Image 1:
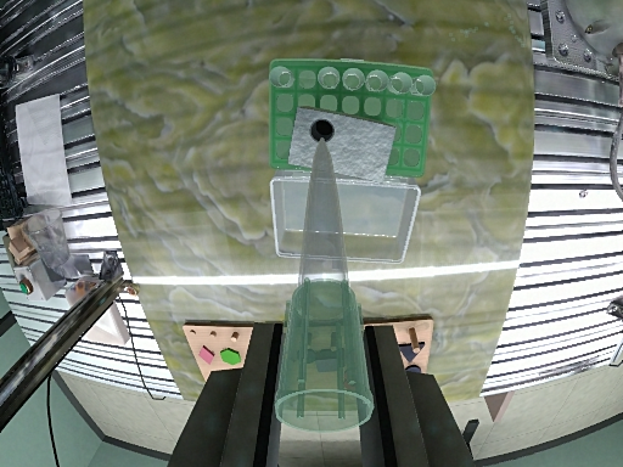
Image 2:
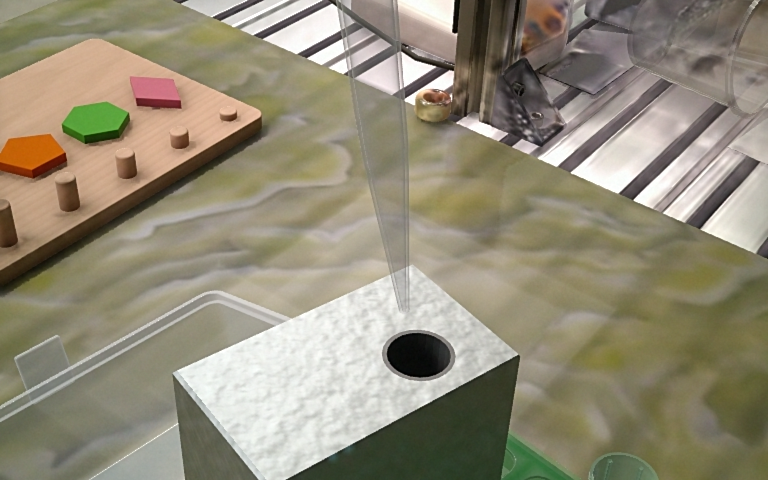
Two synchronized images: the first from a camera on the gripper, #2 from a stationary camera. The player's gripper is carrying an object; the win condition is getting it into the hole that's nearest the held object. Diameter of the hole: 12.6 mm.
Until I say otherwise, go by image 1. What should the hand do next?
Tilt the object's tail end 3.3 deg left and 8.1 deg up in the image, pivoting on its leading end. Move the object 3.9 mm up in the image. Then push it straight in.
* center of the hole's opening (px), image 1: [321, 131]
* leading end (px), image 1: [322, 139]
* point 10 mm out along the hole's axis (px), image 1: [320, 132]
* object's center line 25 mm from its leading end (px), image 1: [322, 152]
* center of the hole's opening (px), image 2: [418, 354]
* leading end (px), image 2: [404, 310]
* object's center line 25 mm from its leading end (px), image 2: [391, 202]
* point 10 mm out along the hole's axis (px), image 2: [421, 316]
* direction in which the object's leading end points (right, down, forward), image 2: [0.11, 0.82, 0.57]
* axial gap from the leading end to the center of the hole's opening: 9.6 mm
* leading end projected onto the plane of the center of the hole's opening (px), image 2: [402, 346]
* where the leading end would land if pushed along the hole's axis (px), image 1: [323, 137]
